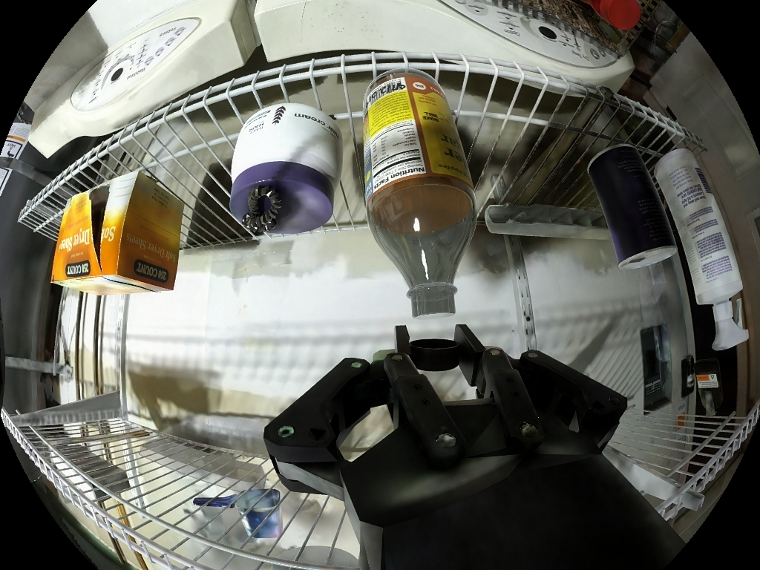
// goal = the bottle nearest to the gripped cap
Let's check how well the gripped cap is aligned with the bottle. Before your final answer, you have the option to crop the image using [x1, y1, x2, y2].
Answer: [370, 290, 470, 390]
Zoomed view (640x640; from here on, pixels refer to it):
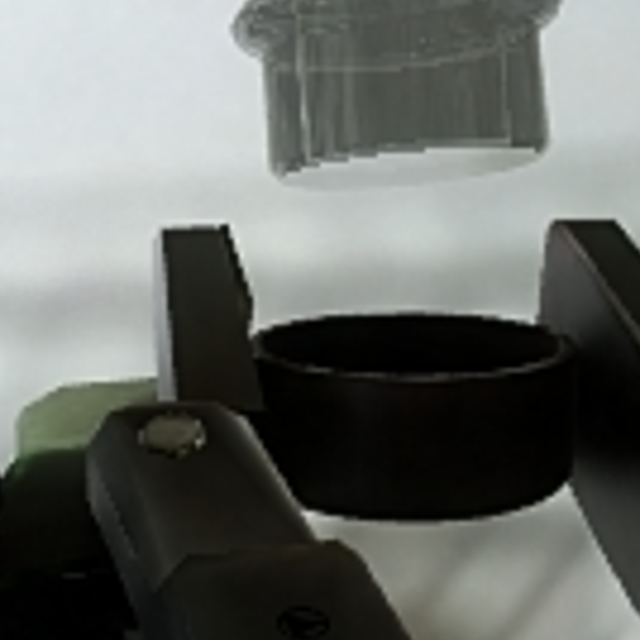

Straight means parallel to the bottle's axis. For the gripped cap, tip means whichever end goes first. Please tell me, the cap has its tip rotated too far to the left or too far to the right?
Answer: Too far to the right.

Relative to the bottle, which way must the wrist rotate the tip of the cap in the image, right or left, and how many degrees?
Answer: Left, 4.9 degrees

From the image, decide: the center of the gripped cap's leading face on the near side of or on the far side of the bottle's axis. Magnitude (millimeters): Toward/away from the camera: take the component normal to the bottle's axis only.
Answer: Unclear from this view: probably between 3.0 mm to the near side and 11.0 mm to the far side. A closer look or another angle would help.

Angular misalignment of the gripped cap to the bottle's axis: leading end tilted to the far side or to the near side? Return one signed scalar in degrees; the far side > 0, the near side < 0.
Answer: -13.9

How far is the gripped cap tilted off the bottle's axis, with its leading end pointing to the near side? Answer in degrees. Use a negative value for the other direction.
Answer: 13.9

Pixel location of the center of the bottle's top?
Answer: (409, 171)

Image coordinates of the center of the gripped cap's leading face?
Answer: (411, 342)

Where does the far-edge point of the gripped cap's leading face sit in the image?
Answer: (413, 311)

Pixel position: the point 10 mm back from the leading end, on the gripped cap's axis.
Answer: (408, 449)

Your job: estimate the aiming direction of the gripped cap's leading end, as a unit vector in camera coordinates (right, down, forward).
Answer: [0.00, -1.00, 0.01]

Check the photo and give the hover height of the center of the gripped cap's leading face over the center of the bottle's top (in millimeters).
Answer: 14.5

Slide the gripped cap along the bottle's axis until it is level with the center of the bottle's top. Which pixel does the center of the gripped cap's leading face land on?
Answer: (400, 182)
